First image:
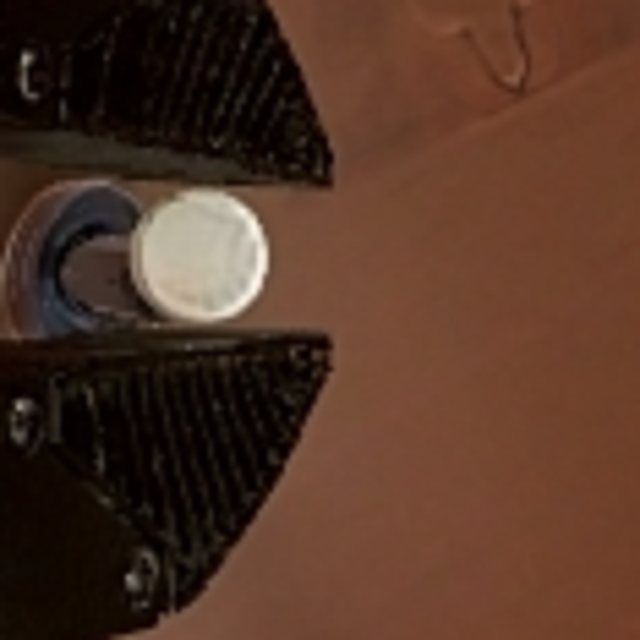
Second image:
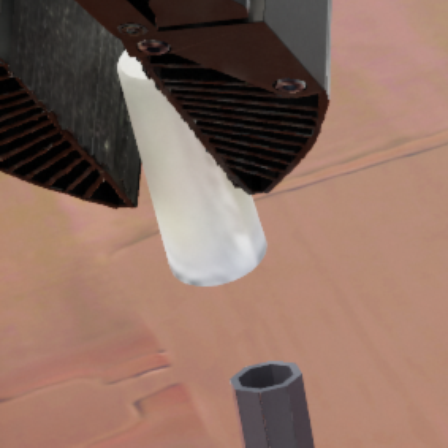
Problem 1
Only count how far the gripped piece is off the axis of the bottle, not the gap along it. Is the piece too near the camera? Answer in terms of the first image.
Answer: Yes
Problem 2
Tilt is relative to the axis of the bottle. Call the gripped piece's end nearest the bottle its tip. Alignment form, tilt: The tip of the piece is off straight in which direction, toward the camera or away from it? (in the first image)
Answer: The tip is off straight by 14.9° away from the camera.
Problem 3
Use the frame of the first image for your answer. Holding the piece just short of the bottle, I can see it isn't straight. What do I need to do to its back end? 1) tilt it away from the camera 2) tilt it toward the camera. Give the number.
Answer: 1
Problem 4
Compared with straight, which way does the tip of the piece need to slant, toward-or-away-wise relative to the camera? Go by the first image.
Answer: Toward the camera
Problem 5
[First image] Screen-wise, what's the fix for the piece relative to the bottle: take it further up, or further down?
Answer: Take it further down on the screen.
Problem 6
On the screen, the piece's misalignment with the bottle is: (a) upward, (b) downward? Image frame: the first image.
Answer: (a) upward
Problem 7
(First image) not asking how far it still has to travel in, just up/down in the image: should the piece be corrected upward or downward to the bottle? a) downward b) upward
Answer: a
